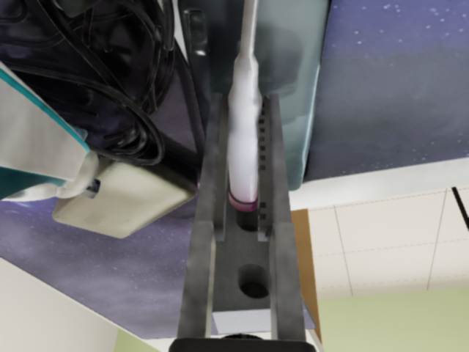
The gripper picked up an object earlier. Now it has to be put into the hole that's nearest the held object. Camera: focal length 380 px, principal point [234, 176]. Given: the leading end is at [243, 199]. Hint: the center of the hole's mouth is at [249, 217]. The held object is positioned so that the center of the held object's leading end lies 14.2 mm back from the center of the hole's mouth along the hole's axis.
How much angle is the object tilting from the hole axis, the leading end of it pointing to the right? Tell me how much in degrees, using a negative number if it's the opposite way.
-3.7
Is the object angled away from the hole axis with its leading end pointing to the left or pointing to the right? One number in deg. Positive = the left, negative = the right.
3.7
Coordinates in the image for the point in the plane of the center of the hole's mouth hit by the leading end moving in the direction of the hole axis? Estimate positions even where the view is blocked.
[244, 214]
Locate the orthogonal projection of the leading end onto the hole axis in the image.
[248, 202]
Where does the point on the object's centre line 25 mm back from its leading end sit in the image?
[245, 166]
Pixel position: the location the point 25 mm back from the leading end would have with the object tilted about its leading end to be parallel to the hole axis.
[241, 167]
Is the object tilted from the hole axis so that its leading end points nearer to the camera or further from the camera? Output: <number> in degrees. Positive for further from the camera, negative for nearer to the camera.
-0.9
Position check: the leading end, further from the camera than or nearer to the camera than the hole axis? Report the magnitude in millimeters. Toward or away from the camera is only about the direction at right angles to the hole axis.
Further, 2 mm
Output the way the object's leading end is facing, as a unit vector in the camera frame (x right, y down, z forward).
[0.00, 0.63, 0.77]
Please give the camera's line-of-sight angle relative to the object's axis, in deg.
35.8°
